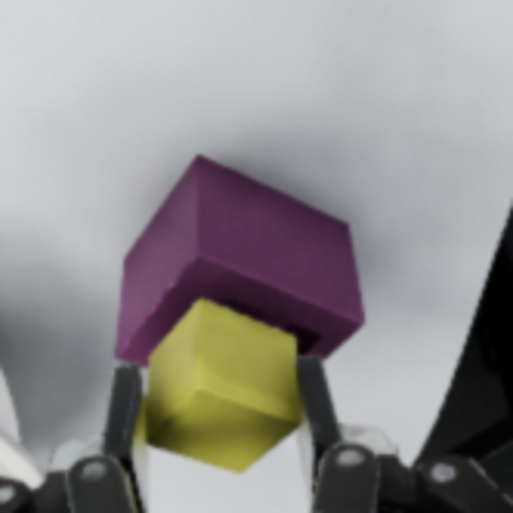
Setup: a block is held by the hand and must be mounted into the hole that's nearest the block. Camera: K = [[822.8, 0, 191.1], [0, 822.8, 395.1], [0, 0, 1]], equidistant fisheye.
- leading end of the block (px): [221, 345]
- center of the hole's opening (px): [248, 347]
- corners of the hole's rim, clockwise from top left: [227, 297], [324, 336], [265, 391], [173, 359]
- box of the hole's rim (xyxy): [173, 297, 324, 391]
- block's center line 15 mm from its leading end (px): [221, 392]
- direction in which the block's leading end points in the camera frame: [0.02, -0.81, 0.58]
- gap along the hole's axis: 7 mm
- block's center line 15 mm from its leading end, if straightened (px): [222, 392]
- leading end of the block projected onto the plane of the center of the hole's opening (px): [221, 324]
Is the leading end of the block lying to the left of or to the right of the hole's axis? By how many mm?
left, 7 mm
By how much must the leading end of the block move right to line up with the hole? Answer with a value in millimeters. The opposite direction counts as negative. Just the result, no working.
+7
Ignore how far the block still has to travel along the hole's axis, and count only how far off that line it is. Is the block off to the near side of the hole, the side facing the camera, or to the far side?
near
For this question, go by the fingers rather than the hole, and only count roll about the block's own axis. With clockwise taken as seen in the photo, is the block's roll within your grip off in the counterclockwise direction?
No
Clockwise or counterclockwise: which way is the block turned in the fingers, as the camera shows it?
clockwise
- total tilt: 1°
